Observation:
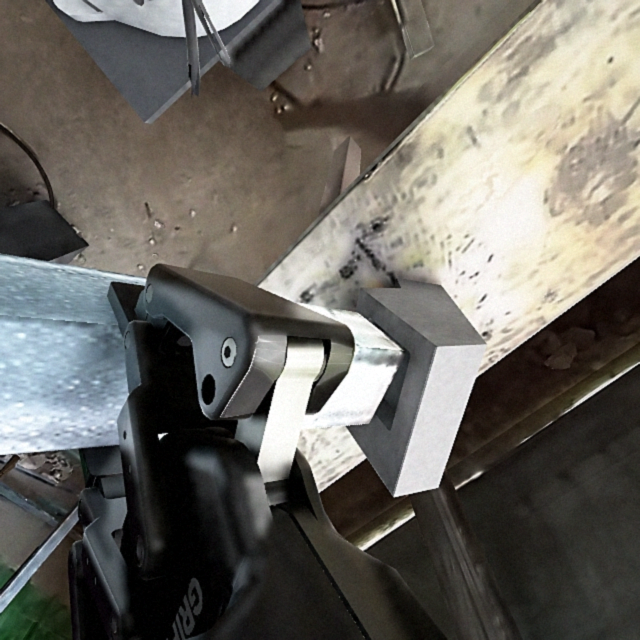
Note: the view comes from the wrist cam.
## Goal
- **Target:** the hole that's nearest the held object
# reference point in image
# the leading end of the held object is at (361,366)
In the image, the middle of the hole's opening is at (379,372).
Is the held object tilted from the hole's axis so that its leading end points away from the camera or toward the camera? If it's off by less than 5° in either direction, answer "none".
away
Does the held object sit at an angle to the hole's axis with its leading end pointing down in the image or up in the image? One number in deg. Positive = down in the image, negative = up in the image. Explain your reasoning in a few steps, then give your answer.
Leading end at (361,366)
50 mm back along its center line: (299,363)
If it were straight, that would be at (286,371)
The difference has a component of 6.4 px up in the image
At about 1.77 px/mm, that's 6.4 / 1.77 = 3.6 mm
Its tail end leans asin(3.6 / 50) = 4° that way, so its leading end points down in the image
Final answer: 4
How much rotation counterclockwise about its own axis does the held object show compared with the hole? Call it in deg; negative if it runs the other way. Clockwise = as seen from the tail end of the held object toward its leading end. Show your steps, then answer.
Across its leading end, its midline runs from (344,400) to (379,329)
Matched to the hole, that would run from (346,402) to (377,328)
So it's rolled about 4° clockwise
Final answer: -4
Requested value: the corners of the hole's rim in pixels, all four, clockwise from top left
(368,316), (411,353), (390,432), (353,387)
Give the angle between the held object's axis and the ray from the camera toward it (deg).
43°
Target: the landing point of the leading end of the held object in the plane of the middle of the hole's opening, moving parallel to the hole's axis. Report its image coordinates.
(379,365)
